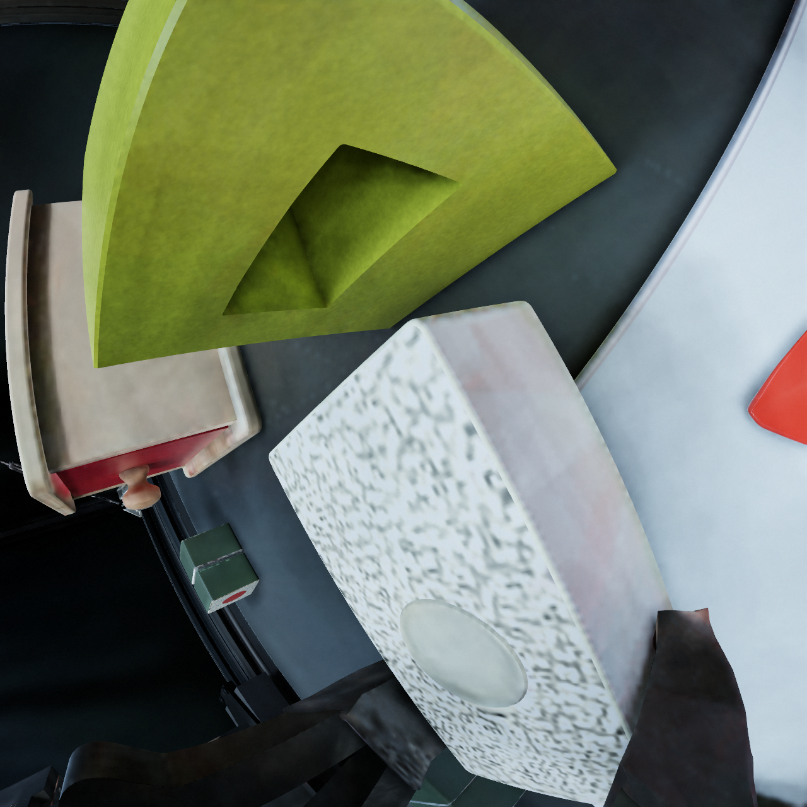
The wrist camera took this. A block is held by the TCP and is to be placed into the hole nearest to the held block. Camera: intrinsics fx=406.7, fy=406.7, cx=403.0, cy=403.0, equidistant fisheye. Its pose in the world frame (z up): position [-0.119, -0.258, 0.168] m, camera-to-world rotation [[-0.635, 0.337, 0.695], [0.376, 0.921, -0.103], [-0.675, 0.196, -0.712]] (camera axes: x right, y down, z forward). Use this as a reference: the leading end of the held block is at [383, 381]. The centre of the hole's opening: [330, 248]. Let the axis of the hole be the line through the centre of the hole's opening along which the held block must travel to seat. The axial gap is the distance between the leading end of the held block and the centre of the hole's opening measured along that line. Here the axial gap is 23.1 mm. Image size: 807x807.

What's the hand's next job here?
Tilt the block's back end 7 degrees left, pivoting on its leading end. Move the block 3.6 mm to the far side. Then guide it straight in.

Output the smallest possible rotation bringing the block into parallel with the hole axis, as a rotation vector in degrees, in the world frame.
[5, 0, -5]

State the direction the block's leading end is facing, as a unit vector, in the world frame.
[0.09, -0.99, 0.08]

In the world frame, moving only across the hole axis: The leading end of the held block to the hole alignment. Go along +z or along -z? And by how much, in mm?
-z, 2.5 mm

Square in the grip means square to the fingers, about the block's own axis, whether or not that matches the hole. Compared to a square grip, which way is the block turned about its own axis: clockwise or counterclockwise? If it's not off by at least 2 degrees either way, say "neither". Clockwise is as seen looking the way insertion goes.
neither

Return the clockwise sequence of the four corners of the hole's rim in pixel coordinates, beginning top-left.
[339, 142], [464, 184], [327, 307], [219, 316]

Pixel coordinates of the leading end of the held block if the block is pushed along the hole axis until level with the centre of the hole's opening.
[325, 238]

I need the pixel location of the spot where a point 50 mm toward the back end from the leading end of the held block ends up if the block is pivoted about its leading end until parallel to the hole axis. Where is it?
[512, 695]
